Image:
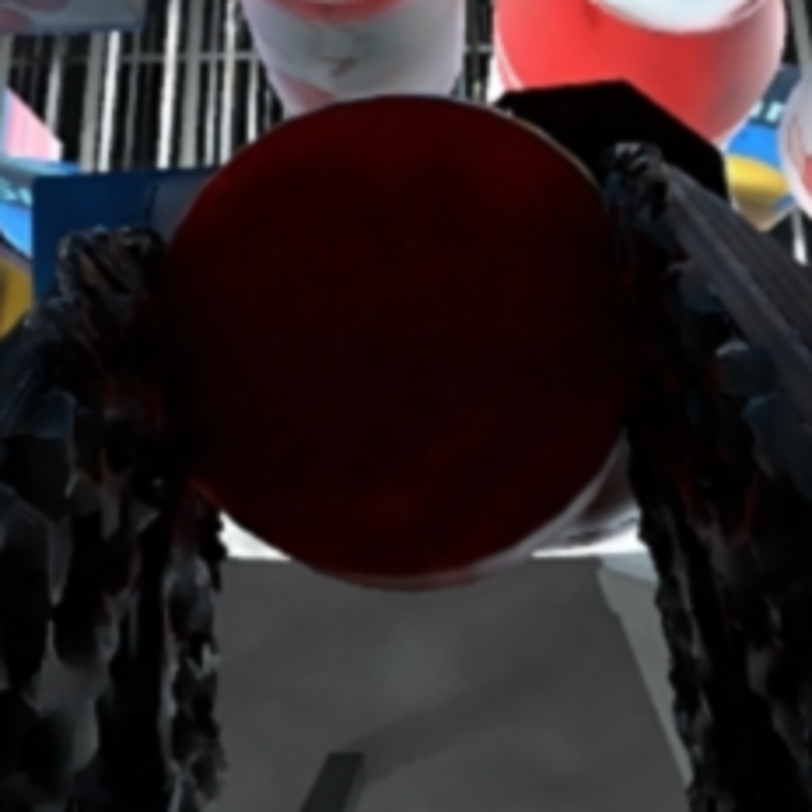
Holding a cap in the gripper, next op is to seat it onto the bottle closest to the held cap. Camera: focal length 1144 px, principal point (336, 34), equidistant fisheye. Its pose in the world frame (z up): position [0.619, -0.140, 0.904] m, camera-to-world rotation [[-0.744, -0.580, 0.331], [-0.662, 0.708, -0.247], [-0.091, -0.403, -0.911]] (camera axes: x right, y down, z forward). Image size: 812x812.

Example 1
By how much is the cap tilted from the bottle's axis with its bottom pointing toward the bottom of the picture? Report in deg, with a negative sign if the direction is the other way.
3
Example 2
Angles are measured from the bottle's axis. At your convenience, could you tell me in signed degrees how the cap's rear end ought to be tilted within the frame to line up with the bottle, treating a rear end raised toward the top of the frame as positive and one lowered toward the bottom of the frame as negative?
-3°
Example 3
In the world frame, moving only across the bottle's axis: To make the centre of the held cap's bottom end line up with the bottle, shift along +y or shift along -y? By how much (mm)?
-y, 16.7 mm
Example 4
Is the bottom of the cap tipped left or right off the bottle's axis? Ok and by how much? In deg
right, 2 degrees
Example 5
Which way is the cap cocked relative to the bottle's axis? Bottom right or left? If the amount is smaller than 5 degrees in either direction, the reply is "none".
none
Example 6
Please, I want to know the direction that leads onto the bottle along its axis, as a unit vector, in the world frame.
[0.00, 0.00, -1.00]
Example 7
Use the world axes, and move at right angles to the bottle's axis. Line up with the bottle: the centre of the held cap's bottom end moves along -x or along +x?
-x
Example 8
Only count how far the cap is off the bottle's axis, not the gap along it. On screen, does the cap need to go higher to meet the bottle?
Yes
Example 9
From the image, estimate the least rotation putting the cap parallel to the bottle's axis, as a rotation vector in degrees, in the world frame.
[-1, -3, 0]
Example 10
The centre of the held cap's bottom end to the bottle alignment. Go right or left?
right
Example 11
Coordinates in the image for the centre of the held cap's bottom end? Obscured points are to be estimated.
(410, 369)
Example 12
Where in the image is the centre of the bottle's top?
(582, 224)
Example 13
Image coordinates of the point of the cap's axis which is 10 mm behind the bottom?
(400, 341)
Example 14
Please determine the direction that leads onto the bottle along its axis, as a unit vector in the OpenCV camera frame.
[0.09, 0.40, 0.91]
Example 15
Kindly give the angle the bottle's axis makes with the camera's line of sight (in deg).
16 degrees
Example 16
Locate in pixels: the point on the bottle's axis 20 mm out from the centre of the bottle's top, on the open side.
(621, 139)
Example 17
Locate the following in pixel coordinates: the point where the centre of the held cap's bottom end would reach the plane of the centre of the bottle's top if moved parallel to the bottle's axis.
(412, 375)
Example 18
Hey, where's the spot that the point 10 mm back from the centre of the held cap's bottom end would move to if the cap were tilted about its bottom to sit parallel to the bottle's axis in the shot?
(406, 349)
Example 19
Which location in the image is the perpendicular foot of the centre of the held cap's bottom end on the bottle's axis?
(588, 211)
